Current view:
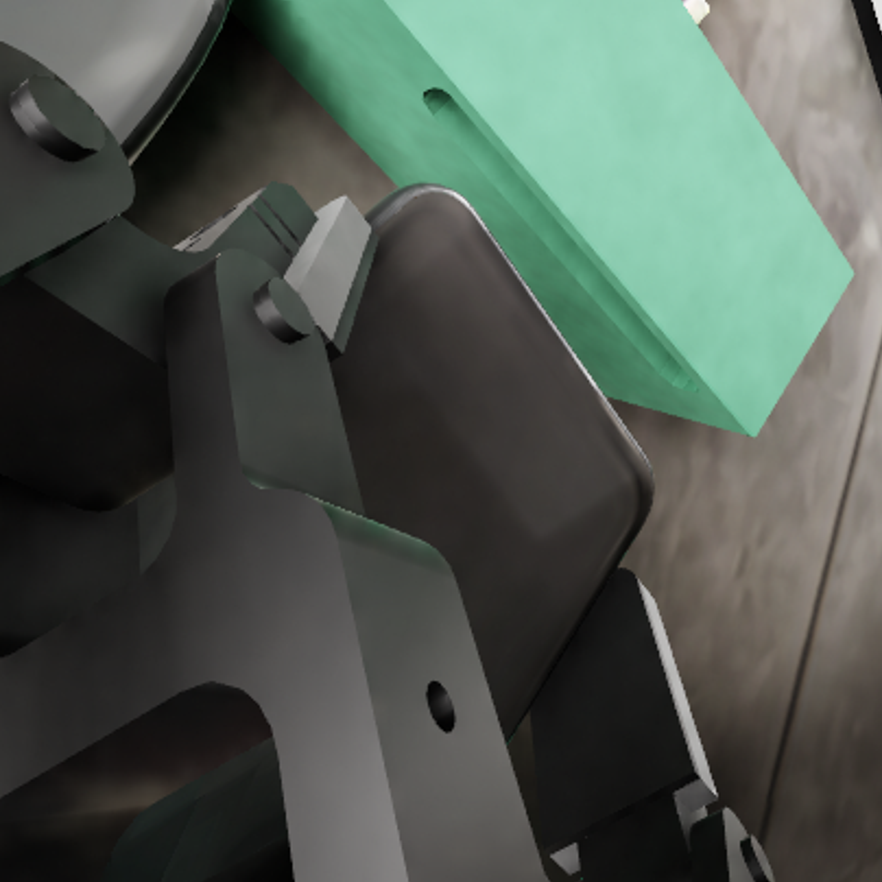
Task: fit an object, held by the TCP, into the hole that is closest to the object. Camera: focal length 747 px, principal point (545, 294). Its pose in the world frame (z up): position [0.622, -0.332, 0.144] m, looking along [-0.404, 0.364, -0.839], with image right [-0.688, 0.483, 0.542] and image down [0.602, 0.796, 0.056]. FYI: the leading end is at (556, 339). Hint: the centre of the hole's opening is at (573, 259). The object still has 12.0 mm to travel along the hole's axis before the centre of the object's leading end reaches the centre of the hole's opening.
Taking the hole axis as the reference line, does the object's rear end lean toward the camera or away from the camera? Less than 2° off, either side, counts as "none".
Toward
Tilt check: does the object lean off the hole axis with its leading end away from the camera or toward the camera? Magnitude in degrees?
Away, 12.3°
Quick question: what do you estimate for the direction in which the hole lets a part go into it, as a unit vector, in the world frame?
[-0.98, -0.19, 0.00]
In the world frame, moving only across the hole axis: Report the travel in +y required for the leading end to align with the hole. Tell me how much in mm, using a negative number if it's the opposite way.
-6.4
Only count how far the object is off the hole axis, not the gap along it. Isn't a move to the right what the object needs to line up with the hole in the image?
No
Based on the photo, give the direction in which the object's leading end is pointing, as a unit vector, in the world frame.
[-0.99, -0.05, -0.17]
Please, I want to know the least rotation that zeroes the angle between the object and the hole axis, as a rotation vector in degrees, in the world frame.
[-2, 9, 8]
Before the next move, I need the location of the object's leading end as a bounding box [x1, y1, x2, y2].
[442, 181, 656, 467]
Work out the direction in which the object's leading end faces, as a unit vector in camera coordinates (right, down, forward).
[0.56, -0.64, 0.52]
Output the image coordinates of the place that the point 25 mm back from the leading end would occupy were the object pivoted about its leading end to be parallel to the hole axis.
(463, 462)
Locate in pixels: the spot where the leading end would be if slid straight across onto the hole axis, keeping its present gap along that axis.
(531, 313)
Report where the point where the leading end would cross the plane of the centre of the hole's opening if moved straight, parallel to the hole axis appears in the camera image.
(596, 285)
